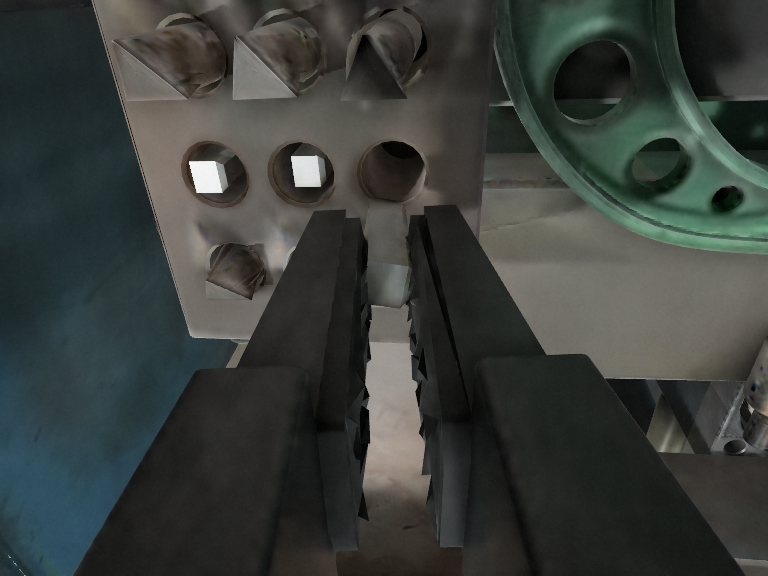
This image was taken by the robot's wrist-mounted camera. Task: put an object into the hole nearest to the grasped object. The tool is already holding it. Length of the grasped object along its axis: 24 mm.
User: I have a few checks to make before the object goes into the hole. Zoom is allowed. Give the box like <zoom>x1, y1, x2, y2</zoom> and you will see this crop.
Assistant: <zoom>270, 80, 550, 360</zoom>
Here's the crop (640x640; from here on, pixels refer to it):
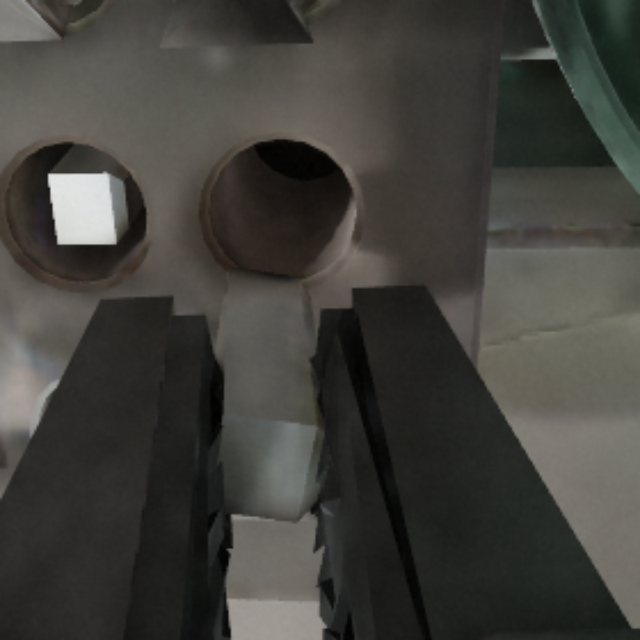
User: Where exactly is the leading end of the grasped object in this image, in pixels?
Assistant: [263, 312]
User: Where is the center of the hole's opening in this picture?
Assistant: [281, 215]
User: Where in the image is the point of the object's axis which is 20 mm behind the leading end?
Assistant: [268, 440]
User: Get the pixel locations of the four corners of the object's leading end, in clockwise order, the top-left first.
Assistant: [228, 265], [312, 279], [297, 356], [215, 344]
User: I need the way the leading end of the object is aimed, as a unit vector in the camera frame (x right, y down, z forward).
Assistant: [-0.01, -0.48, 0.87]
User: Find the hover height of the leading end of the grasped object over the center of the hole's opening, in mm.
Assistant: 12.8 mm
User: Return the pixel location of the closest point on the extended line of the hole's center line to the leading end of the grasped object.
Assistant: [265, 274]
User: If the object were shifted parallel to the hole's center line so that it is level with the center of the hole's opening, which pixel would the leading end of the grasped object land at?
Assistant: [279, 249]
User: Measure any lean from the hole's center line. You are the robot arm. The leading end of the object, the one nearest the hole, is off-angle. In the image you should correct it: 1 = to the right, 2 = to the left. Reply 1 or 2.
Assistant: 1
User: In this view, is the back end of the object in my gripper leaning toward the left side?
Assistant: No
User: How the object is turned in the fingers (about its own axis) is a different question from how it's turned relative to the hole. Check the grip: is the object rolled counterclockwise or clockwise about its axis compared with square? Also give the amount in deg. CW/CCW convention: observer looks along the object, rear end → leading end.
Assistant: Clockwise, 12°
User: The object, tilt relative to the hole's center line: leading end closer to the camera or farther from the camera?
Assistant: Farther
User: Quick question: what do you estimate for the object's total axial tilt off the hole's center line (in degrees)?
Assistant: 7°
